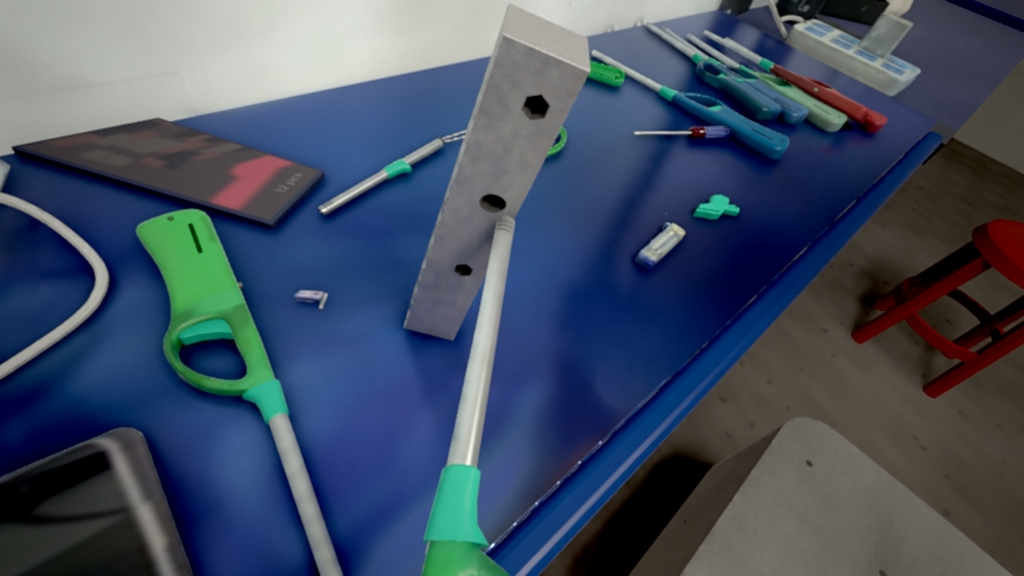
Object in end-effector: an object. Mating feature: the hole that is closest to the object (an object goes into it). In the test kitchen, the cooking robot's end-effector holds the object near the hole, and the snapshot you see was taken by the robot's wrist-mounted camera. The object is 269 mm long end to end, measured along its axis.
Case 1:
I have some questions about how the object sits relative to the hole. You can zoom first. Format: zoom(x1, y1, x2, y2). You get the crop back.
zoom(470, 180, 570, 280)
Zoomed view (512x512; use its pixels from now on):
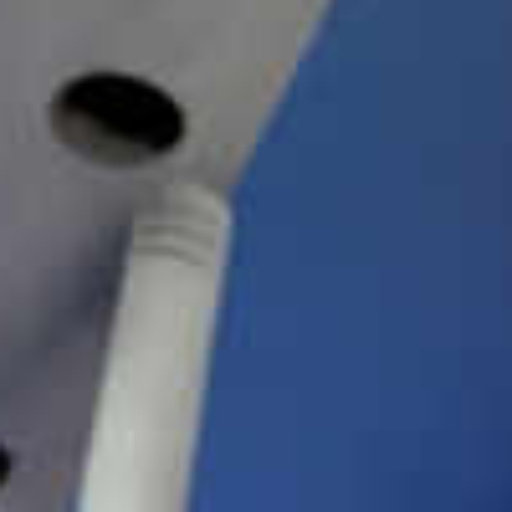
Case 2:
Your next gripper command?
Move the object 7 mm left and 6 mm to the near side. Then push it straight in.
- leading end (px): (186, 205)
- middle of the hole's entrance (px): (118, 119)
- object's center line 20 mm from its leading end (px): (163, 373)
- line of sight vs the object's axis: 43°
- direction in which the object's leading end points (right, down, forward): [0.09, -0.78, 0.62]
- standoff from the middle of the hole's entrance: 3 mm
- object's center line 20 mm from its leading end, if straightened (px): (168, 369)
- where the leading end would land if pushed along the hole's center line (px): (189, 183)
